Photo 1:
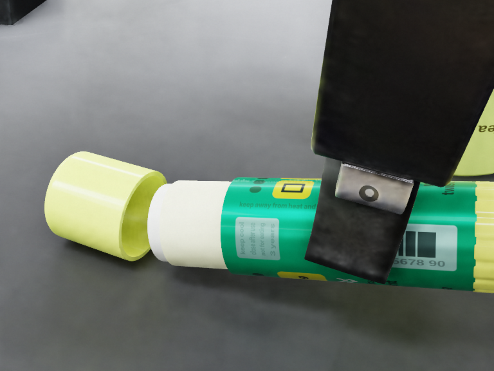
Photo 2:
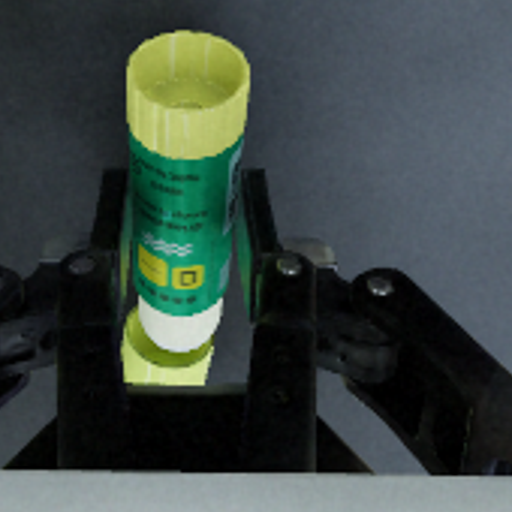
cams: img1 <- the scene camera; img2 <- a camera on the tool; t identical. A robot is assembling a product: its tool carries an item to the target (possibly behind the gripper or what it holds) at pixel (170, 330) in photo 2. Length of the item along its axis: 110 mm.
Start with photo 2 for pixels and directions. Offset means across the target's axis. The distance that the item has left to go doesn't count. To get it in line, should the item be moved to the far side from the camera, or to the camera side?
To the far side from the camera, 1.3 mm.

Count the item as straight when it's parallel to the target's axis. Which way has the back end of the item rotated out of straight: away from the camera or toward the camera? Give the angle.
Toward the camera, 13°

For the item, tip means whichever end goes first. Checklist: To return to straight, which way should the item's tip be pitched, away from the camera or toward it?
The tip should be pitched 13° toward the camera.

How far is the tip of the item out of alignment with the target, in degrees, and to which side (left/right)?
5 degrees, right

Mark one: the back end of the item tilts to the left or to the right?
left

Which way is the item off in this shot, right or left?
It's off to the right.
